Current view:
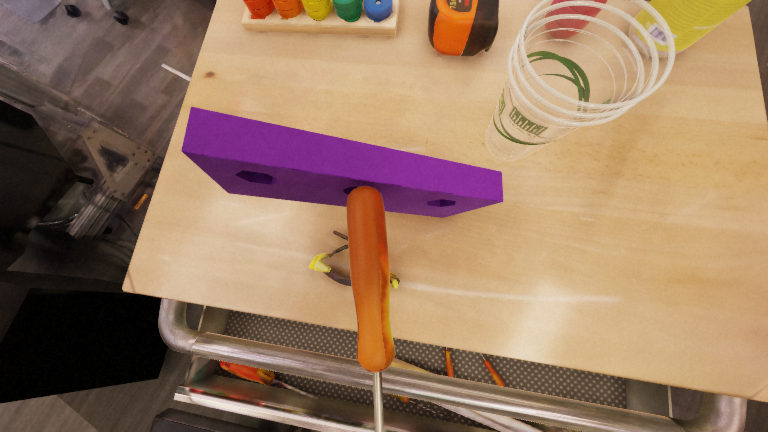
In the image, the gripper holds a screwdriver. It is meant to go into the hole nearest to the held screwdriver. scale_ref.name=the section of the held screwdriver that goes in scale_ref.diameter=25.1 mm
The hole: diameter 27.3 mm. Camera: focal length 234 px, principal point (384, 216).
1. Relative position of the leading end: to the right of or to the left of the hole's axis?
Right
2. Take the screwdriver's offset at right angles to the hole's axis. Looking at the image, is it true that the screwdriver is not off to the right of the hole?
No
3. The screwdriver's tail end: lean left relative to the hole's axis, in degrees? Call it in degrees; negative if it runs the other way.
-6.3
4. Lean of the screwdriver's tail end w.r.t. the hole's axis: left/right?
Right
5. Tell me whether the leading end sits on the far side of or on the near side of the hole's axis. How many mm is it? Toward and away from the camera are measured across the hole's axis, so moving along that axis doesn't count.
Can't tell exactly from this view: probably between 25 mm to the near side and 13 mm to the near side. I'd look again from closer, or from another side.
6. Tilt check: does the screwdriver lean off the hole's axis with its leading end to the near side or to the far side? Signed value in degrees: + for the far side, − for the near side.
2.2
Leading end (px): (364, 187)
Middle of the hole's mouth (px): (361, 192)
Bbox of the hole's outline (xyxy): [343, 186, 379, 197]
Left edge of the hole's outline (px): (343, 191)
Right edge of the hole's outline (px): (379, 193)
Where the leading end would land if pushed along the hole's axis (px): (364, 184)
